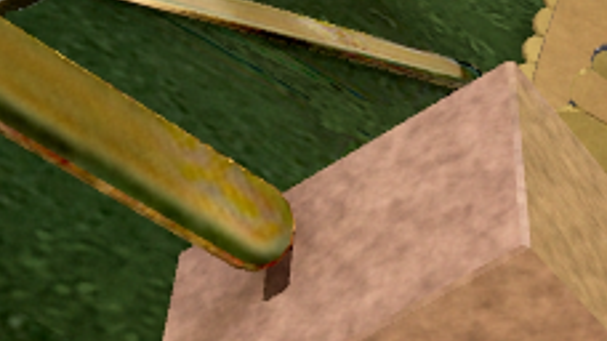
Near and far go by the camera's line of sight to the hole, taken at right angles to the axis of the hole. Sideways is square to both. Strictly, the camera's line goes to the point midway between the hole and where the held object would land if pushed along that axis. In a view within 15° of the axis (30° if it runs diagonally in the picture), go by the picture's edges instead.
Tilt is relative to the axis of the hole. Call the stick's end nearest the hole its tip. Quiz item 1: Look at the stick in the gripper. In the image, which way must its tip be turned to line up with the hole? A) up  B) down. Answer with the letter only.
B

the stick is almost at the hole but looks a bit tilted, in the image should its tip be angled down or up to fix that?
its tip should be angled down.

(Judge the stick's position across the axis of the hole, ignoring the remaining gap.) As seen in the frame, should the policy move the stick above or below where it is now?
Below

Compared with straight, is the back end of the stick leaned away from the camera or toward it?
Away from the camera

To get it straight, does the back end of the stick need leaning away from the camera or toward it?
Toward the camera

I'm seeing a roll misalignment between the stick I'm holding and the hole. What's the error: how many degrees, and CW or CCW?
27° CW
